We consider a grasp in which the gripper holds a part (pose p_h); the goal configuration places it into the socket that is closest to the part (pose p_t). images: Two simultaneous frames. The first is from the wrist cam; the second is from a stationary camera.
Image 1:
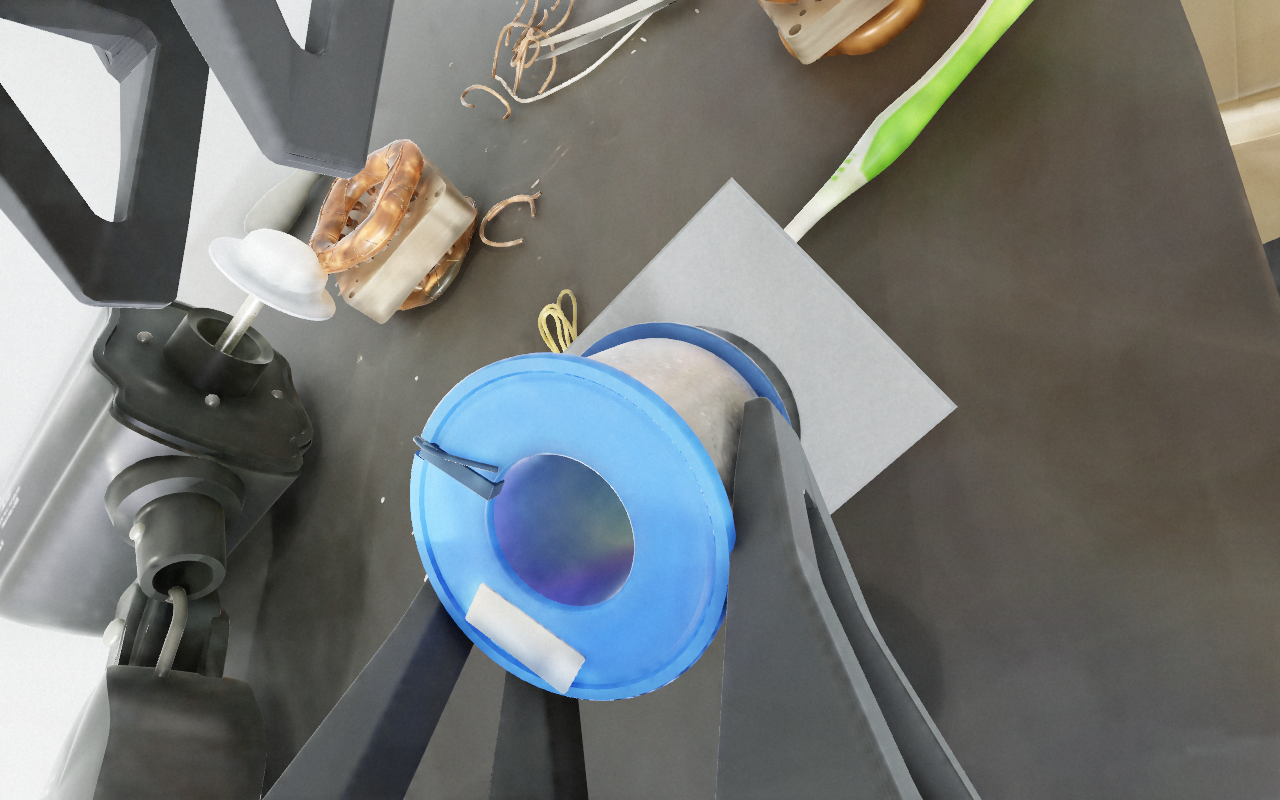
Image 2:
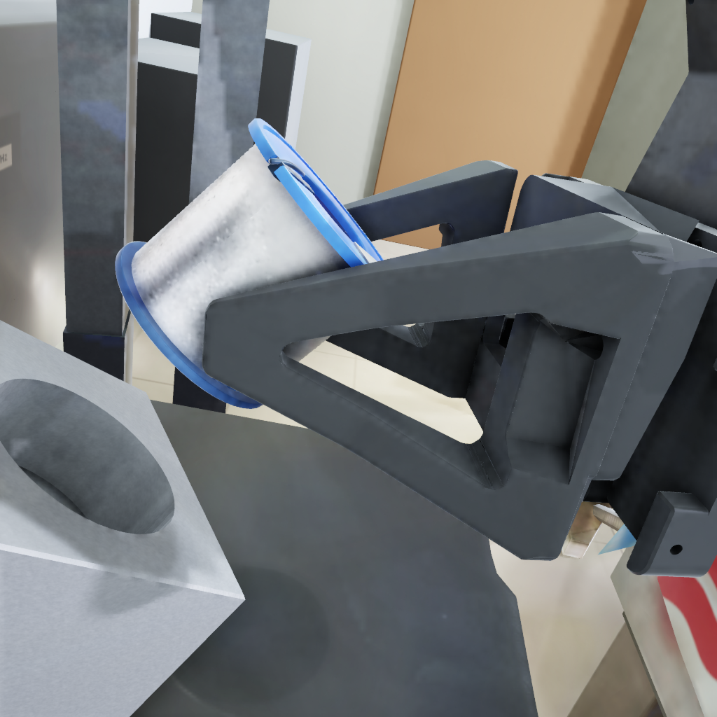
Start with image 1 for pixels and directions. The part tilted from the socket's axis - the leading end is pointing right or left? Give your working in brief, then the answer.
Leading end at [668, 450]
30 mm back along its center line: [594, 506]
If it were straight, that would be at [623, 483]
The difference has a component of 30.1 px left
At about 6.56 px/mm, that's 30.1 / 6.56 = 4.6 mm
Its tail end leans asin(4.6 / 30) = 9° that way, so its leading end points right
=> right
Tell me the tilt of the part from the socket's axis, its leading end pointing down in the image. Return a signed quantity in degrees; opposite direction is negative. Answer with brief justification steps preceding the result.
Leading end at [668, 450]
30 mm back along its center line: [594, 506]
If it were straight, that would be at [623, 483]
The difference has a component of 25.2 px down in the image
At about 6.72 px/mm, that's 25.2 / 6.72 = 3.8 mm
Its tail end leans asin(3.8 / 30) = 7° that way, so its leading end points up in the image
=> -7
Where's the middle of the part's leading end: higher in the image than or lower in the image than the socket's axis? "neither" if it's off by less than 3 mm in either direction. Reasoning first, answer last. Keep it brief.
Leading end at [668, 450], socket at [692, 432]
Gap along the axis ≈ 38.2 mm
Pushed straight in, it lands at [704, 423]
Its miss has a component of 9.7 px up in the image
Scale that way ≈ 4.31 px/mm
Offset = 9.7 / 4.31 = 2.3 mm
=> neither
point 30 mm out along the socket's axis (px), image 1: [663, 454]
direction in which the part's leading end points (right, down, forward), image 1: [0.39, -0.22, 0.89]
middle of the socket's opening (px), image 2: [90, 452]
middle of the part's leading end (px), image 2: [197, 326]
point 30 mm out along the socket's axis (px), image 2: [177, 360]
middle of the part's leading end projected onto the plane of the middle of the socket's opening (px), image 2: [88, 443]
